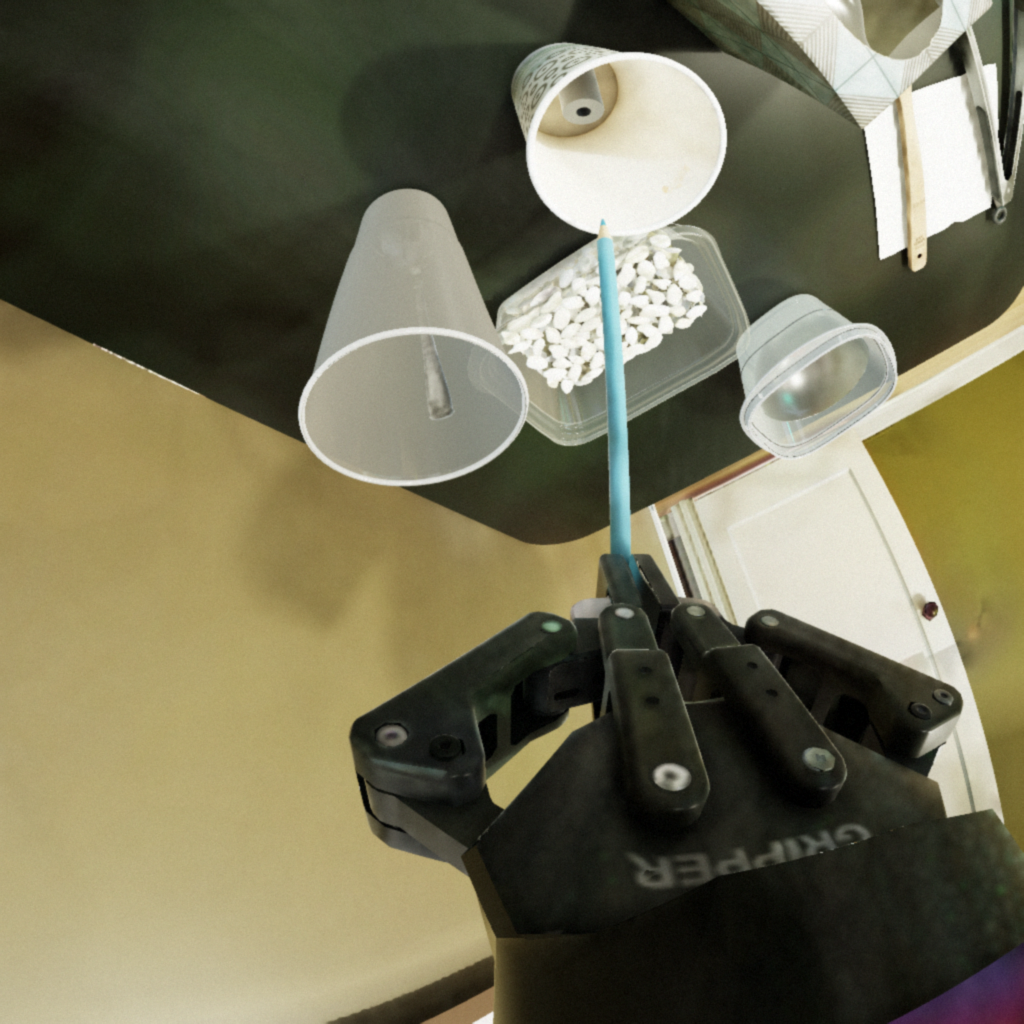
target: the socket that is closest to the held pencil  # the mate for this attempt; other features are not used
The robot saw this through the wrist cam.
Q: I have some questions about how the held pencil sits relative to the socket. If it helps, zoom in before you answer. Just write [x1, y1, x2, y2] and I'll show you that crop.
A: [420, 20, 700, 300]
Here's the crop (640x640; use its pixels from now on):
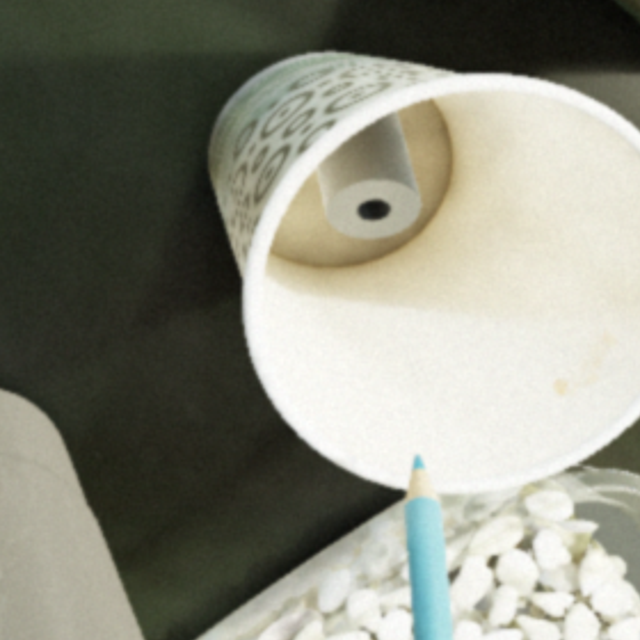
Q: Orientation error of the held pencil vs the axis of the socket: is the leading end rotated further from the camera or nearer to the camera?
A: further
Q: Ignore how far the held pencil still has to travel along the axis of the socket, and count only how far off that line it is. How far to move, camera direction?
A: 9 mm away from the camera.
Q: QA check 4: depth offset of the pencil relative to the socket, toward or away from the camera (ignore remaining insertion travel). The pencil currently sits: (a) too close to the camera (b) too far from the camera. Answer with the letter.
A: a
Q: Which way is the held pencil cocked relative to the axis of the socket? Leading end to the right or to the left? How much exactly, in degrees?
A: 3° right
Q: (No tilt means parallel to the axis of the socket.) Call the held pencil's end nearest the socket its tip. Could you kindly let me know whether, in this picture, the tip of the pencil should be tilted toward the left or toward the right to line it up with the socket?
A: The tip should be tilted toward the left.
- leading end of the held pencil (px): [417, 454]
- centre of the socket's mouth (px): [373, 210]
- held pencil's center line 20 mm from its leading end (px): [424, 531]
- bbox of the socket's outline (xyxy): [356, 199, 390, 220]
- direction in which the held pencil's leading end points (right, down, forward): [0.02, -0.98, 0.20]
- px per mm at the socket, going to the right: 4.5
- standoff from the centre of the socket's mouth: 75 mm
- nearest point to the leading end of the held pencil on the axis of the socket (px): [428, 476]
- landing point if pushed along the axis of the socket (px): [361, 184]
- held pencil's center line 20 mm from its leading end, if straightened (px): [433, 543]
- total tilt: 14°
